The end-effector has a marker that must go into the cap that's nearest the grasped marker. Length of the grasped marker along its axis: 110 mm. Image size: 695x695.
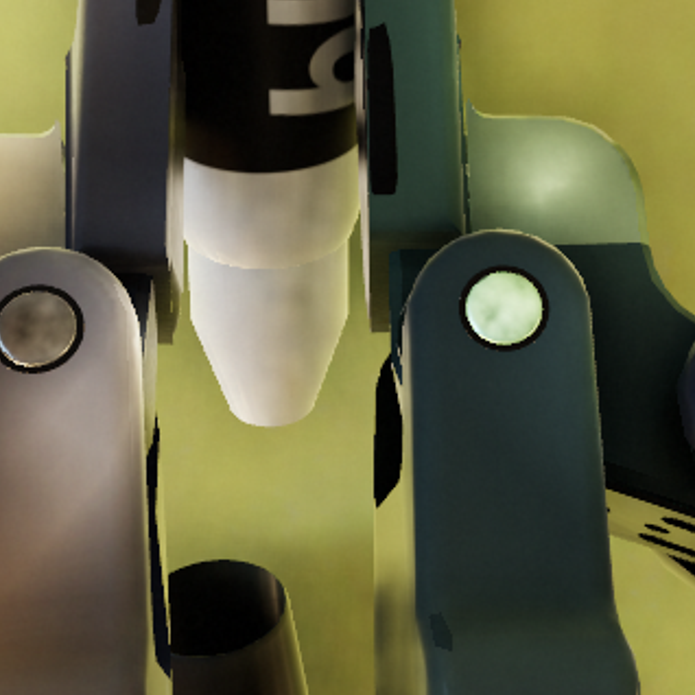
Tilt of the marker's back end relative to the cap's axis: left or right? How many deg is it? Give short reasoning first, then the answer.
Leading end at x=272, y=401
30 mm back along its center line: x=265, y=113
If it were straight, that would be at x=243, y=105
The difference has a component of 20.0 px right
At about 11.49 px/mm, that's 20.0 / 11.49 = 1.7 mm
Its back end leans asin(1.7 / 30) = 3° that way, so its leading end points left
Answer: 3° right
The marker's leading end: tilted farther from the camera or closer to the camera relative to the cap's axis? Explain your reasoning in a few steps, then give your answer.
If it were straight, the marker would be seen about 59° from end-on
It's seen about 55° from end-on
Its back end leans 59 - 55 = 4° closer to the camera, so its leading end points farther from the camera
Answer: Farther
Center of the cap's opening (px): x=211, y=608
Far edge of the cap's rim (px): x=208, y=563
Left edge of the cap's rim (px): x=137, y=618
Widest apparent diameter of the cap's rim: 150 px
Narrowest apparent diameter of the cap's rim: 94 px
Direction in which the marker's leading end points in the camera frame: [-0.01, 0.91, 0.41]
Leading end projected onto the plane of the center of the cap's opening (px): x=291, y=601
